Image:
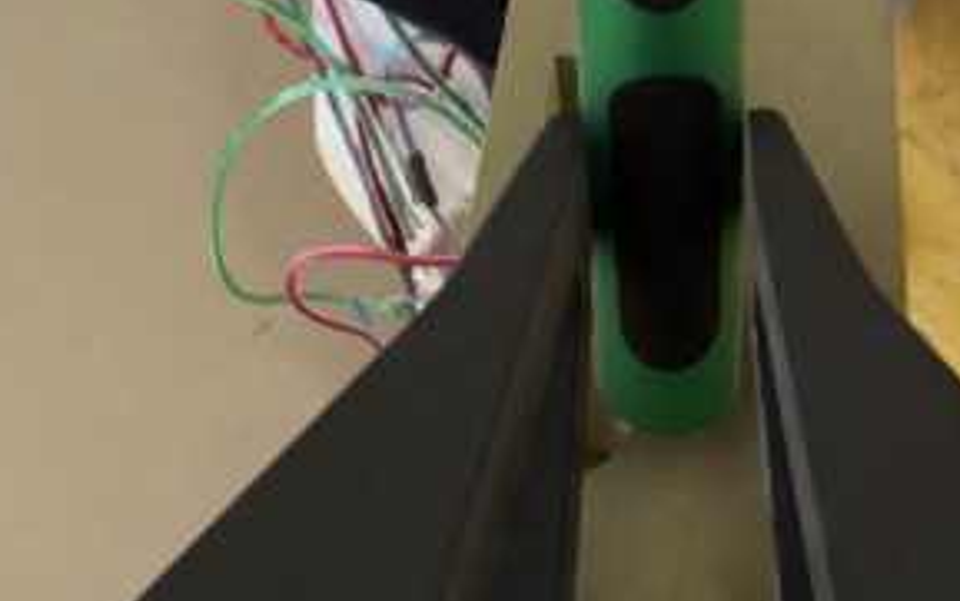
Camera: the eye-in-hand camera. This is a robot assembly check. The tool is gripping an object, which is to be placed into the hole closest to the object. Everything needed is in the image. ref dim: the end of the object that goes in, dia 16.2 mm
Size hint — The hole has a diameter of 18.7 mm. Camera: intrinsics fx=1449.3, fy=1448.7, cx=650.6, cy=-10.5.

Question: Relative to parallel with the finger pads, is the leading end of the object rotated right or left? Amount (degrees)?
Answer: Left, 1 degree

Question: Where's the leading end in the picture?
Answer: (669, 382)

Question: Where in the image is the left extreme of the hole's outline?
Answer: (475, 407)

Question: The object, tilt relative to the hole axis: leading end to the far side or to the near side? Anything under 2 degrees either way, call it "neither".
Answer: Near side

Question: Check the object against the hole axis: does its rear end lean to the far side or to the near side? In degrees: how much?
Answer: Far side, 12 degrees

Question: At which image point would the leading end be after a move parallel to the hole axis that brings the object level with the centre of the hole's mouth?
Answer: (670, 395)

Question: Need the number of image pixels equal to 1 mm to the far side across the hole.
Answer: 8.0

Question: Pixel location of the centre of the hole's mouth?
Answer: (557, 399)

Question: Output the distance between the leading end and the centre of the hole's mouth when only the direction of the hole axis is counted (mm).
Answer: 3.1 mm

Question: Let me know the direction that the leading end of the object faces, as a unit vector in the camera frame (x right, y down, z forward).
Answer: [0.02, 0.82, 0.57]

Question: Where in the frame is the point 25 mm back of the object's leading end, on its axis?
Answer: (665, 220)

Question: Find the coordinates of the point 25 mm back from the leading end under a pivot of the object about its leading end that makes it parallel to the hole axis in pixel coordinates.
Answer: (666, 261)

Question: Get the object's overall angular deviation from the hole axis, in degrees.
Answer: 12 degrees
